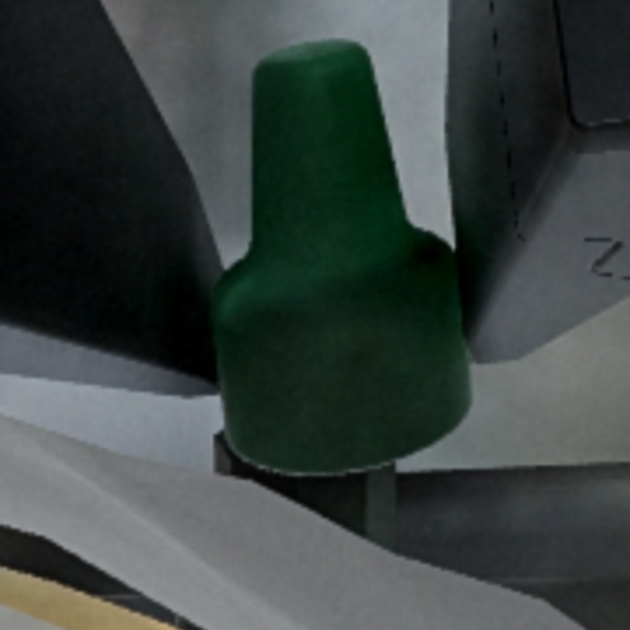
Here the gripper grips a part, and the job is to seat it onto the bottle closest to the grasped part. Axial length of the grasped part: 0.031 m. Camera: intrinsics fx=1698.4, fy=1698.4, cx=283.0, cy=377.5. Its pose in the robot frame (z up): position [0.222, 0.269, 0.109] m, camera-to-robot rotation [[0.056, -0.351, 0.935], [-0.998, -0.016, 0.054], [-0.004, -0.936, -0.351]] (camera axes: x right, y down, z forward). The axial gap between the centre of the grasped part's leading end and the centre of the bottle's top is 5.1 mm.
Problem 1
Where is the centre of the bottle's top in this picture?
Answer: (303, 437)
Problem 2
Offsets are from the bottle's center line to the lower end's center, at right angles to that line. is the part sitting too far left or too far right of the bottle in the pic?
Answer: too far right
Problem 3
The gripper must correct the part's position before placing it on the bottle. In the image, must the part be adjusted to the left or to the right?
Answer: To the left
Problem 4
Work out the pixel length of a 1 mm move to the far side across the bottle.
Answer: 4.4
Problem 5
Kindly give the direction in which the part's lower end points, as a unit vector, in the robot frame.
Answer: [0.04, -0.16, -0.99]
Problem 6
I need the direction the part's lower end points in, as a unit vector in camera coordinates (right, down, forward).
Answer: [0.16, 0.91, 0.37]
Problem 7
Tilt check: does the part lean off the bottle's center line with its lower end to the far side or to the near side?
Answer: Far side
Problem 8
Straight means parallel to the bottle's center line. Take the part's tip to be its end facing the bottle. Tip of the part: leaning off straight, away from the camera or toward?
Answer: Away
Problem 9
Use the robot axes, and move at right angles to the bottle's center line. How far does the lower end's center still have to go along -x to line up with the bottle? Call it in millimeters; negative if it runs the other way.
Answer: -9.2
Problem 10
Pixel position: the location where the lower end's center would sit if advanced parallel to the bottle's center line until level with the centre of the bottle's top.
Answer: (350, 481)
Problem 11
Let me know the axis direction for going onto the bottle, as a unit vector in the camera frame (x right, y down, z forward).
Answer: [0.00, 0.94, 0.35]
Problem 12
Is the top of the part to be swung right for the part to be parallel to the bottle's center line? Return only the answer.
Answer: Yes
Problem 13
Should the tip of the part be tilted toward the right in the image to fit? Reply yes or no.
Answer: no
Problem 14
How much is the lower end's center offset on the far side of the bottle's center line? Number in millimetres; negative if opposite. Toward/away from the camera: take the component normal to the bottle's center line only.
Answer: -9.3
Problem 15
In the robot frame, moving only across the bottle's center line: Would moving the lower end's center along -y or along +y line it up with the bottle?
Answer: +y
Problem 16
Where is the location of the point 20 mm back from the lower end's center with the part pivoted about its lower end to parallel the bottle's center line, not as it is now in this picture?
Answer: (353, 183)
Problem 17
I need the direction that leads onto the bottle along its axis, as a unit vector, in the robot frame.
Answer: [0.00, 0.00, -1.00]
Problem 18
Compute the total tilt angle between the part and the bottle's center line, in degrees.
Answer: 9
